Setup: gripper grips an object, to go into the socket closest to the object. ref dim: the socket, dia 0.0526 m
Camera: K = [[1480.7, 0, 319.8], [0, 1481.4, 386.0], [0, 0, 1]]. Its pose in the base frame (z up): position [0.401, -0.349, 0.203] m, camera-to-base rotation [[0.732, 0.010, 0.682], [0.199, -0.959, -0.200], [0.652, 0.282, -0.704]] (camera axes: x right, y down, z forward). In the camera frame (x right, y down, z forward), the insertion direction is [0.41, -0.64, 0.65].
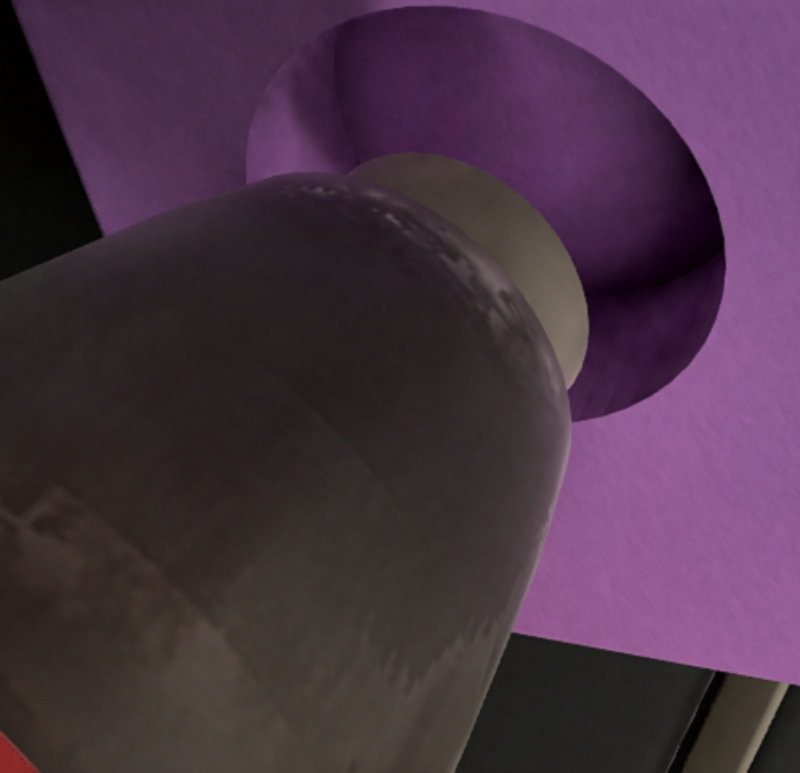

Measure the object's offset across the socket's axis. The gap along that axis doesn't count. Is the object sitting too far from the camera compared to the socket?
Yes

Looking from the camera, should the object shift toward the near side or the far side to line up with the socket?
Near side

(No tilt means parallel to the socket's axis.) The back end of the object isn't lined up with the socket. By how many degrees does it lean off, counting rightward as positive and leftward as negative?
-10°

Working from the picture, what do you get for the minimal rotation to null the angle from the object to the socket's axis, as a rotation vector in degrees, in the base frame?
[-2, 7, 7]

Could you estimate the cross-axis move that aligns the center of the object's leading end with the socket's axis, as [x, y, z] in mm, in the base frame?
[-1.5, 2.7, 1.2]

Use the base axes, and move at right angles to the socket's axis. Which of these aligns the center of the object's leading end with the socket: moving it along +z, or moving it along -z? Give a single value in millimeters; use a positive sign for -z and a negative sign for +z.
-1

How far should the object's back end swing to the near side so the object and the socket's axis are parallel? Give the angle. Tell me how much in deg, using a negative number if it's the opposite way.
-1
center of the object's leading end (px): (451,288)
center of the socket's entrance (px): (471,235)
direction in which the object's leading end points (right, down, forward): [0.54, -0.54, 0.65]
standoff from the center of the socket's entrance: 5 mm
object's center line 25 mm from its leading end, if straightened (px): (357,449)
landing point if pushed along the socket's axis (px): (467,259)
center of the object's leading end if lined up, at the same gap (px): (454,264)
